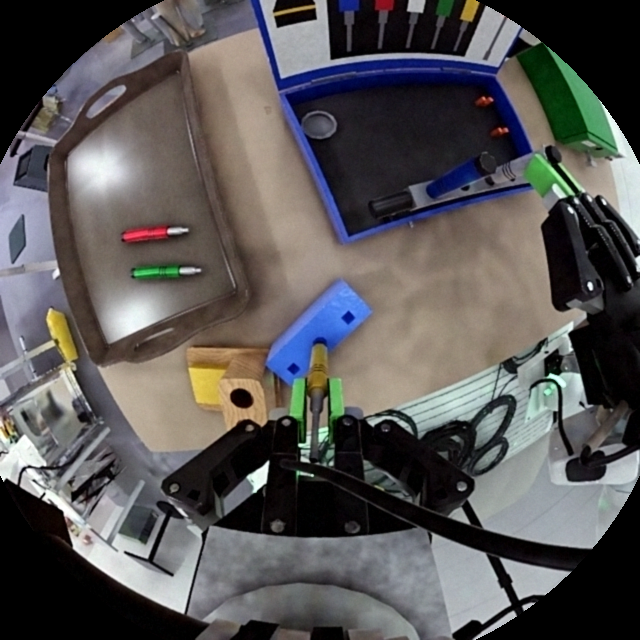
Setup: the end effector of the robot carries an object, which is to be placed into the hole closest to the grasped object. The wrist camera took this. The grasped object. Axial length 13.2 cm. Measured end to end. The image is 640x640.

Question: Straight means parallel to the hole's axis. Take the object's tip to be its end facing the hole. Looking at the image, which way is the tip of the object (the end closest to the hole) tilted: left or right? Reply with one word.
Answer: right
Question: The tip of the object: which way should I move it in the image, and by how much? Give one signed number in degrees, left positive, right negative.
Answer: 4°
